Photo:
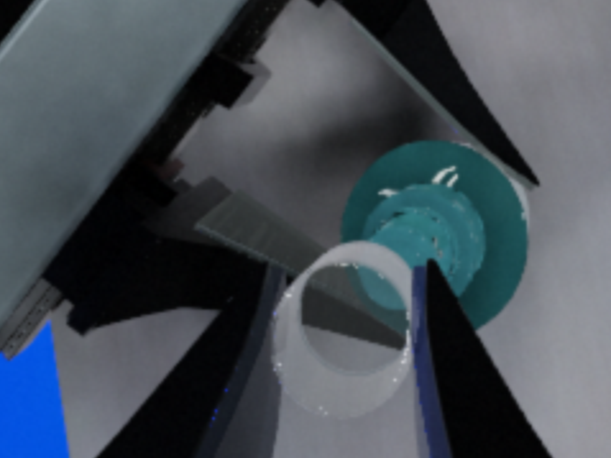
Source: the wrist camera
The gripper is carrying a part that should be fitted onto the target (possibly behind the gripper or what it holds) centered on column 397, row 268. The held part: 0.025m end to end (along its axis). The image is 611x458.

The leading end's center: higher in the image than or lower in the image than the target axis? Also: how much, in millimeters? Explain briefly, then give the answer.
Leading end at (359, 307), target at (397, 268)
Gap along the axis ≈ 10.4 mm
Pushed straight on, it lands at (373, 294)
Its miss has a component of 26.8 px toward the bottom of the picture
Scale that way ≈ 5.93 px/mm
Offset = 26.8 / 5.93 = 4.5 mm
Final answer: lower, 4.5 mm

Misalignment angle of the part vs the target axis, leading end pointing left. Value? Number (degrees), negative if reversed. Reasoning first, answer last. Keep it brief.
Leading end at (359, 307)
20 mm back along its center line: (346, 330)
If it were straight, that would be at (324, 338)
The difference has a component of 21.1 px right
At about 7.02 px/mm, that's 21.1 / 7.02 = 3.0 mm
Its rear end leans asin(3.0 / 20) = 9° that way, so its leading end points left
Final answer: 9
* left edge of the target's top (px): (357, 267)
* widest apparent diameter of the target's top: 86 px
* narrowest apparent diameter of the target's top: 79 px
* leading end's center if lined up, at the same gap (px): (385, 278)
